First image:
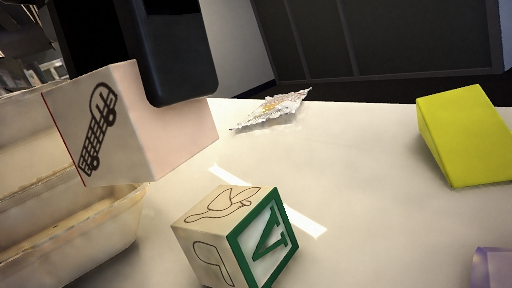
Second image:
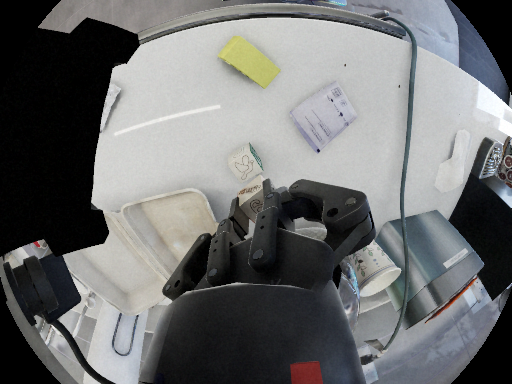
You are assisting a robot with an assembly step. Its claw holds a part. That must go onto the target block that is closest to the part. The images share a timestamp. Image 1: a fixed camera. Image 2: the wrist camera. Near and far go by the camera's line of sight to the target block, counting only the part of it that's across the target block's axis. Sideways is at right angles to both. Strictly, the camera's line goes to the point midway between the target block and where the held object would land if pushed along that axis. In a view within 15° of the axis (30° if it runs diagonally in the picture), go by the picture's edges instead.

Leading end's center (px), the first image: [155, 162]
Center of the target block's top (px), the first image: [222, 205]
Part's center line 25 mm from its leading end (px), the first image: [122, 82]
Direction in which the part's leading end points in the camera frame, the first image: [0.29, 0.92, 0.27]
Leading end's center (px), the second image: [257, 192]
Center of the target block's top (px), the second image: [245, 167]
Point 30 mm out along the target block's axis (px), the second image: [246, 181]
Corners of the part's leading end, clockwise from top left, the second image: [237, 192], [260, 174], [277, 192], [255, 208]
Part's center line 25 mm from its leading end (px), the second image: [259, 206]
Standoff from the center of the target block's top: 29 mm
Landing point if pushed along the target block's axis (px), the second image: [255, 178]
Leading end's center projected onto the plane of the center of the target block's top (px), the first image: [192, 238]

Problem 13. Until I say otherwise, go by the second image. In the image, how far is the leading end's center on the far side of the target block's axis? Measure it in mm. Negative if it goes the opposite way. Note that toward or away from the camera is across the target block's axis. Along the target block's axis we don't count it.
16

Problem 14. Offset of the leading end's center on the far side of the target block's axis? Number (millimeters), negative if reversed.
16

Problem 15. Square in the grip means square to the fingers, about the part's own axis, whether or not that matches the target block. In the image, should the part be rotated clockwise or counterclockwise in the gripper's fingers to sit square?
clockwise

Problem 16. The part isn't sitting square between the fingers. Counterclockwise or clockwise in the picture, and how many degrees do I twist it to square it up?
Clockwise, 8°

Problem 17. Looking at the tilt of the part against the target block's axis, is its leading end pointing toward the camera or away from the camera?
Away

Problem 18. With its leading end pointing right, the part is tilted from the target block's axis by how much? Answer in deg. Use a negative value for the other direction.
1

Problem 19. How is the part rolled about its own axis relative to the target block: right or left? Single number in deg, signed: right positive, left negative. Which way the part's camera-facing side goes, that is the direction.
-10

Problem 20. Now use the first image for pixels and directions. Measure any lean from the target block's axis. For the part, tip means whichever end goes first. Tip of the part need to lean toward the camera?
No

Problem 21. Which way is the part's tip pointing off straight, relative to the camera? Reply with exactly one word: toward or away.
toward
